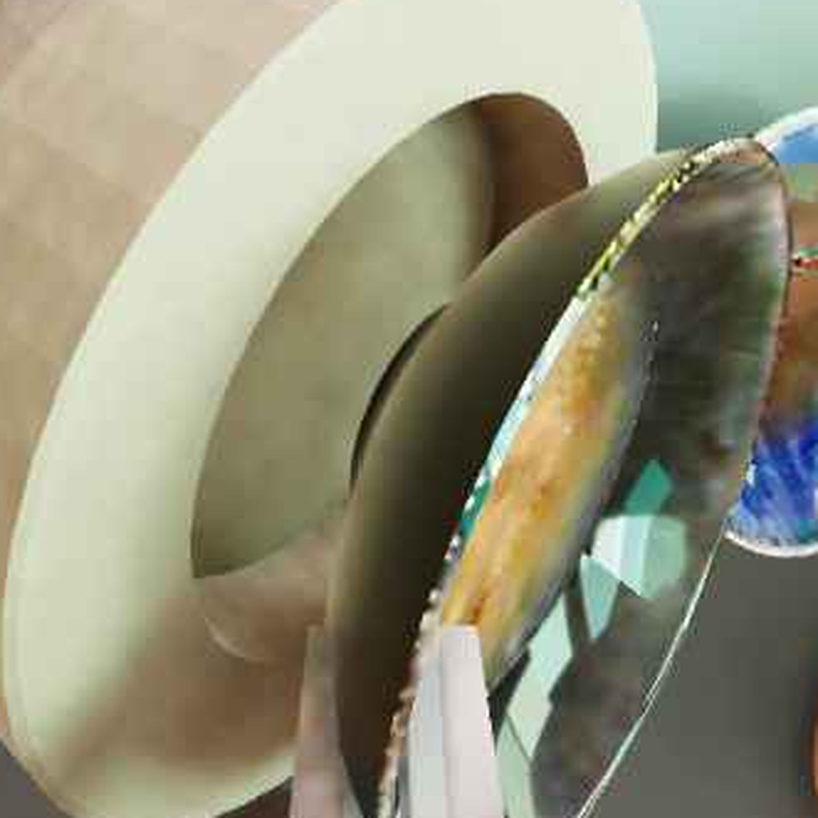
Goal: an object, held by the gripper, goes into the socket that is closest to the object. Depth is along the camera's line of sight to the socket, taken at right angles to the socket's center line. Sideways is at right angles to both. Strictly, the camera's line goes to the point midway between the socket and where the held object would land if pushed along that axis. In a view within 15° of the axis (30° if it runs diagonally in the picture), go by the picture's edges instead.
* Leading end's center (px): (429, 413)
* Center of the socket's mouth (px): (426, 375)
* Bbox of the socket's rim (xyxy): [190, 92, 589, 662]
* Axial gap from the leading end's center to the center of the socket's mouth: 0.2 cm
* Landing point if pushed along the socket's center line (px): (413, 403)
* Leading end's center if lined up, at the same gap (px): (442, 384)
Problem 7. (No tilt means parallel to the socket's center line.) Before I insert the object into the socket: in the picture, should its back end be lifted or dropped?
Dropped
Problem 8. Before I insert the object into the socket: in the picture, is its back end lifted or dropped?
Lifted
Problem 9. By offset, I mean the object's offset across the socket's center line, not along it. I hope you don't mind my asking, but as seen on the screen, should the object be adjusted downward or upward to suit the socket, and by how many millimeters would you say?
Upward, 4 mm
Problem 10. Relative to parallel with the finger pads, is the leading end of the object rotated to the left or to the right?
Left
